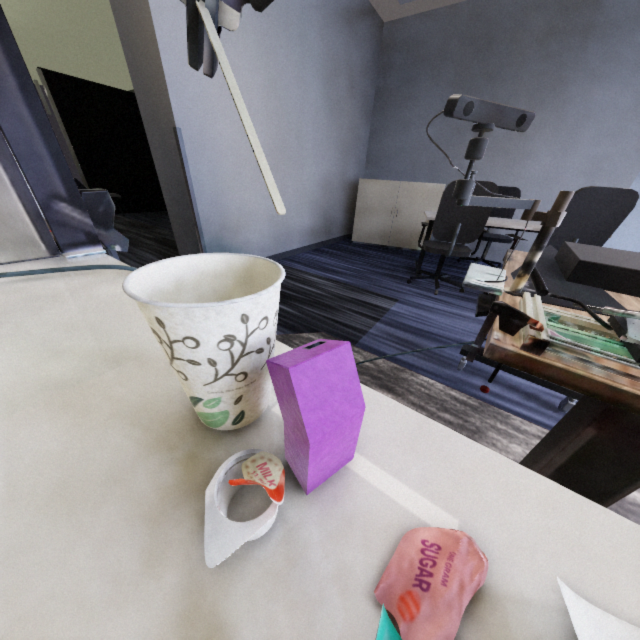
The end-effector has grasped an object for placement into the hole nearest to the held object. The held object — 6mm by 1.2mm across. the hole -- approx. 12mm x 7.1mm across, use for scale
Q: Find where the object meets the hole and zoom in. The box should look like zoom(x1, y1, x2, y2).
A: zoom(130, 130, 400, 400)
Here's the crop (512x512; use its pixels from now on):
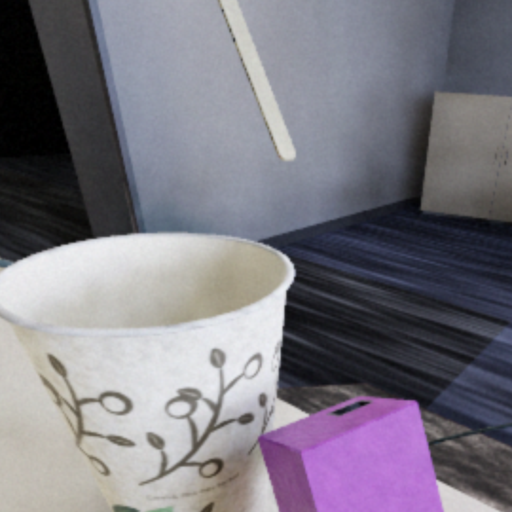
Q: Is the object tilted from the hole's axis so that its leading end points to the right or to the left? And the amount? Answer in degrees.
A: Right, 6°
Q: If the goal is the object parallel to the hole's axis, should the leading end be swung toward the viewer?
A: No
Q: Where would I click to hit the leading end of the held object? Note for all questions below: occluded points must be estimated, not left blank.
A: [288, 159]
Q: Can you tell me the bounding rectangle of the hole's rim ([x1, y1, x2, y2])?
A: [329, 401, 371, 415]
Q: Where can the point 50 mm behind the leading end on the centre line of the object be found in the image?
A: [230, 9]
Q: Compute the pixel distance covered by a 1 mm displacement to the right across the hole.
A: 3.1
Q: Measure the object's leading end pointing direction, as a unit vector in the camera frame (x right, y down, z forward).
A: [0.36, 0.93, -0.03]
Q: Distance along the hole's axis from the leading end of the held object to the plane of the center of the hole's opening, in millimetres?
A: 79.0 mm
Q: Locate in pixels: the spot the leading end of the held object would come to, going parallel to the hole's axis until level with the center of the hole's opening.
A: [353, 406]
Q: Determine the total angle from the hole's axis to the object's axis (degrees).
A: 11°
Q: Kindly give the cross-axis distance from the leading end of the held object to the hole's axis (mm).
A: 1.6 mm
